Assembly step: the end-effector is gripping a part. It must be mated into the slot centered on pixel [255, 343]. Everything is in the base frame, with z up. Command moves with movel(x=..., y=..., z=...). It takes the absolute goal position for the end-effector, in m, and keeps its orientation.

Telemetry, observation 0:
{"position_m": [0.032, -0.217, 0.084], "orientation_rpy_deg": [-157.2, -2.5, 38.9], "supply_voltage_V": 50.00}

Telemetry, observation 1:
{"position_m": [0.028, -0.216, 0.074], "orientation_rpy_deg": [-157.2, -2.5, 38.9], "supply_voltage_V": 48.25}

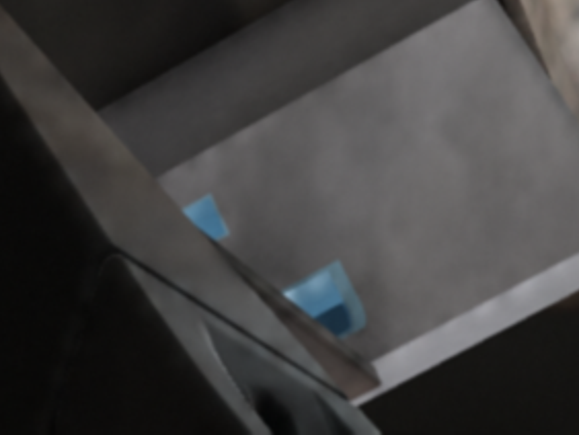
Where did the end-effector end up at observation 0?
[0.032, -0.217, 0.084]
